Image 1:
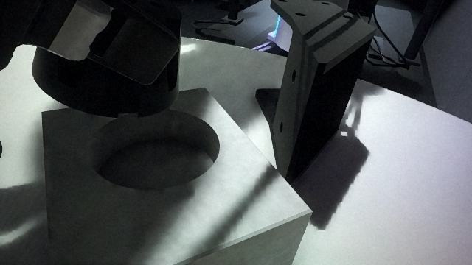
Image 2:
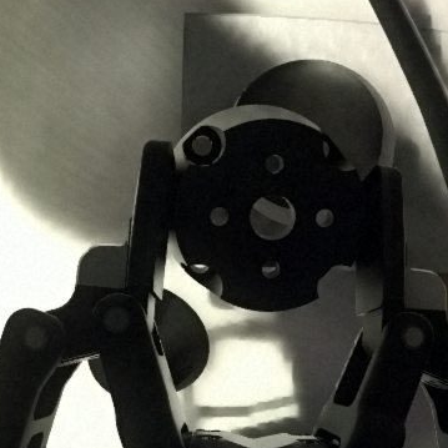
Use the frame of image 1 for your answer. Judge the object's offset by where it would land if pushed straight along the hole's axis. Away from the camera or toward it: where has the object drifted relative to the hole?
Away from it
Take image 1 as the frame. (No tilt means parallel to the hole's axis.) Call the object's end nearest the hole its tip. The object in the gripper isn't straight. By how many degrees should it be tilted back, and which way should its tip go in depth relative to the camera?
5°, tip toward the camera
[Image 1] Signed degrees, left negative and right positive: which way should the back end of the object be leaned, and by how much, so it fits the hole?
-13°
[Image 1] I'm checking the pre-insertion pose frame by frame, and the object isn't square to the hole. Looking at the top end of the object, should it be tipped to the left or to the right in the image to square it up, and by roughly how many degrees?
To the left, about 13°
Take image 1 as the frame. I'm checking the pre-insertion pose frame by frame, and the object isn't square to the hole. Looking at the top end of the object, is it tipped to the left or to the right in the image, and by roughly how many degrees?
To the right, about 13°
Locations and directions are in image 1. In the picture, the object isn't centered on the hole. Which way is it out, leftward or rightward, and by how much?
Leftward, 17.1 mm
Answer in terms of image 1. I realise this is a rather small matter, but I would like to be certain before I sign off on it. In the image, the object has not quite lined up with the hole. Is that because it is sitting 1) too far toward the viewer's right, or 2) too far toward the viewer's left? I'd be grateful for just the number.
2
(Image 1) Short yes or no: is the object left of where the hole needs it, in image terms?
Yes
